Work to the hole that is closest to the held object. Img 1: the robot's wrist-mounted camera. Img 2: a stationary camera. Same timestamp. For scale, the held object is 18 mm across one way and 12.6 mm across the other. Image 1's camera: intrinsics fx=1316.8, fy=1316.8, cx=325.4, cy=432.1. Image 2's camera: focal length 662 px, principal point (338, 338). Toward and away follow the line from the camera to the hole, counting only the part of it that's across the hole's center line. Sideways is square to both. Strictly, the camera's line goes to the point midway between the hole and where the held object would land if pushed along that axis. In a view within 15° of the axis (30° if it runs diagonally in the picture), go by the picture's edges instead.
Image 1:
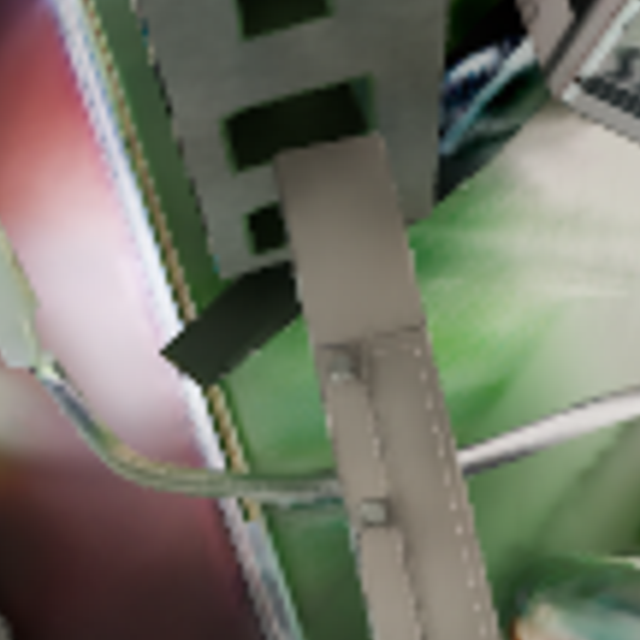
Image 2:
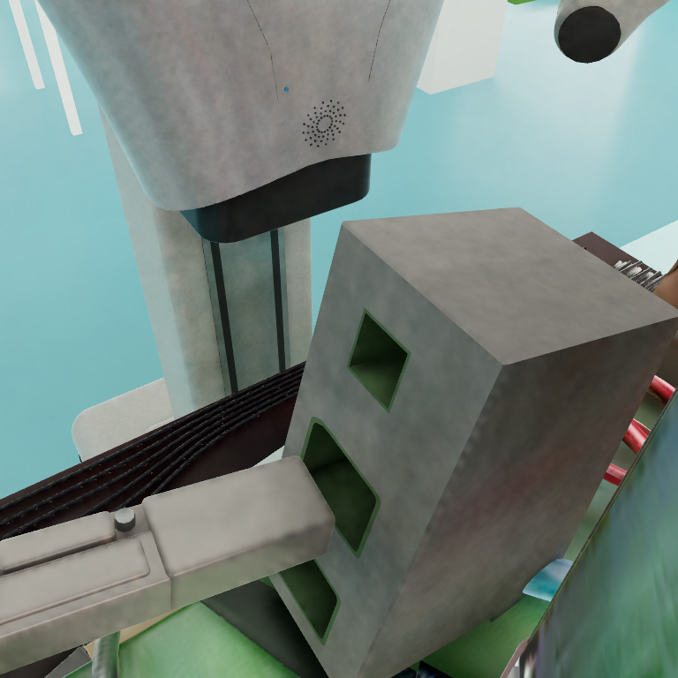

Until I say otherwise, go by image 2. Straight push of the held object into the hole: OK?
No. Tilt the held object's back end 2° toward the bottom of the picture and 7° toward the viewer, pivoting on its leading end. Shift the held object 2 mm toward the top of the picture. Then slide it straight in.
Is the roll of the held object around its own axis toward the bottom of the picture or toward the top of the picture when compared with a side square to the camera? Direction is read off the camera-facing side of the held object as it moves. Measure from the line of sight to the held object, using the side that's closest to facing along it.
up
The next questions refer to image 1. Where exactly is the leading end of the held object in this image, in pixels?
(327, 156)
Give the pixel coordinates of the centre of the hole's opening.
(299, 124)
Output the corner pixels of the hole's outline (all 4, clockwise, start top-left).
(223, 115), (368, 72), (369, 131), (236, 171)
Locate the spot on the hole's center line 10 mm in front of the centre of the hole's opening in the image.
(317, 176)
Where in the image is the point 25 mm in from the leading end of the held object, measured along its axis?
(359, 300)
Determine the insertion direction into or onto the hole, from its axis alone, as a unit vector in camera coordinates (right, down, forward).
[-0.30, -0.91, 0.29]
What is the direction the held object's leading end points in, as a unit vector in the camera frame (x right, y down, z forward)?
[-0.20, -0.96, 0.21]
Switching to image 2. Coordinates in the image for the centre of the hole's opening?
(335, 484)
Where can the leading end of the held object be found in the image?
(314, 502)
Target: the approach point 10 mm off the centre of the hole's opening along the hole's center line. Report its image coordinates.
(295, 498)
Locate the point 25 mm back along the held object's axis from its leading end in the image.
(195, 540)
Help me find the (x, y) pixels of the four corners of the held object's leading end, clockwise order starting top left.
(299, 451), (339, 519), (329, 555), (292, 488)
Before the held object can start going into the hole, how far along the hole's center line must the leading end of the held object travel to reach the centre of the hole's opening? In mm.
7 mm
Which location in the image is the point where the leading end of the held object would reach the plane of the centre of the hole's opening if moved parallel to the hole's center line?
(342, 492)
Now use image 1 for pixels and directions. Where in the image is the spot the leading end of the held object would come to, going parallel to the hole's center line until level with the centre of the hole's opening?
(314, 119)
